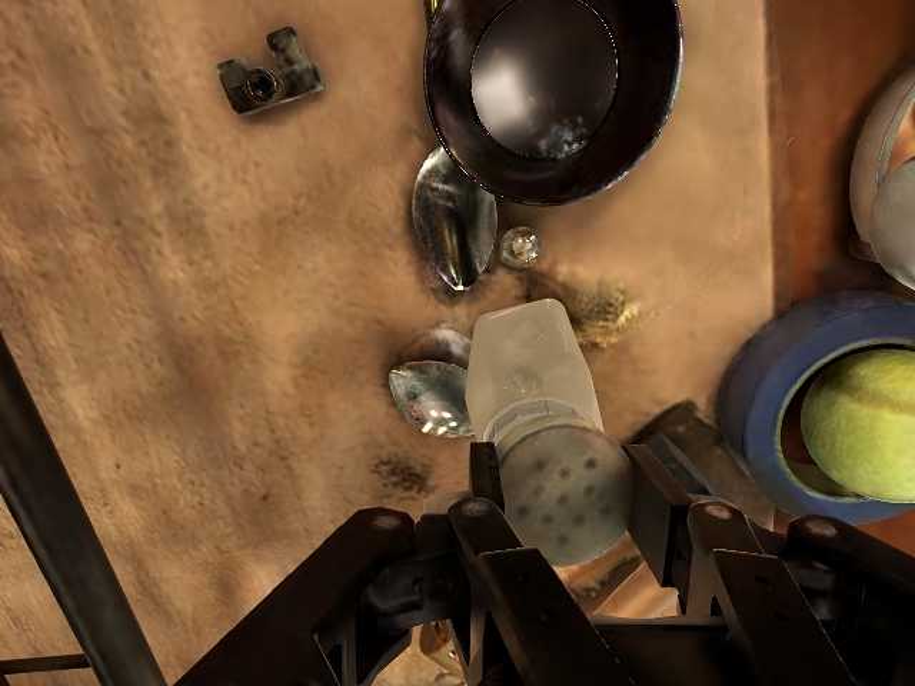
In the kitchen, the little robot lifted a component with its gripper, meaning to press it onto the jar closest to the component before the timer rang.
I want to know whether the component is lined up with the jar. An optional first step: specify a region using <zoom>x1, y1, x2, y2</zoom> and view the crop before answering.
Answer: <zoom>440, 350, 660, 570</zoom>
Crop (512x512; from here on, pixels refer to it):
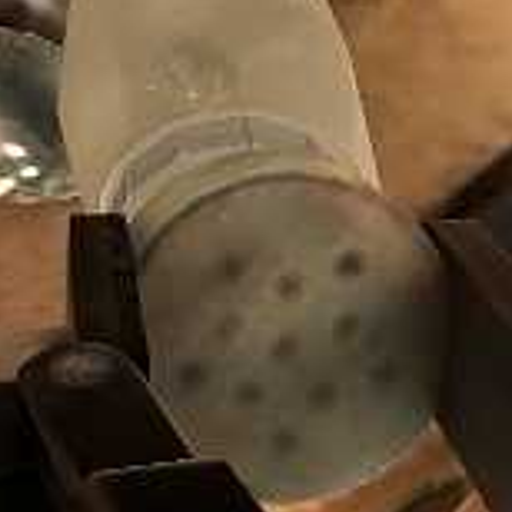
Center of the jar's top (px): (238, 262)
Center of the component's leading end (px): (261, 300)
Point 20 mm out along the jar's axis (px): (252, 354)
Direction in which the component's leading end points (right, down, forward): [-0.02, -0.08, 1.00]
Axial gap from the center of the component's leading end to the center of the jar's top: 7.0 mm
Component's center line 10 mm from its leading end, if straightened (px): (269, 347)
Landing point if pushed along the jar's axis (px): (255, 270)

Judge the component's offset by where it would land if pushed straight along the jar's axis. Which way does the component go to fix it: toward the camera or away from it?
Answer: Toward the camera, 1.6 mm.

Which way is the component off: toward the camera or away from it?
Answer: Away from the camera, 1.6 mm.

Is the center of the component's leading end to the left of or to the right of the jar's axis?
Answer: Right

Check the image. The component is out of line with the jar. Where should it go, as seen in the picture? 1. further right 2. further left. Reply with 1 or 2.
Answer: 2

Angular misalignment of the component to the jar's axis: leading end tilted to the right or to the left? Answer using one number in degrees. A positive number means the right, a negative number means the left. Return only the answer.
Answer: -8

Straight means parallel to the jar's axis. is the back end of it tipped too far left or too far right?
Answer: right

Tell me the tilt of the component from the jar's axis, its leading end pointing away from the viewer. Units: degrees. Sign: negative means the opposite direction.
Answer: +15

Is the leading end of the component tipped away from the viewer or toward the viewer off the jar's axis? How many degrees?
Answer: 15 degrees away
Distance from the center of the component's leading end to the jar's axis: 2.6 mm
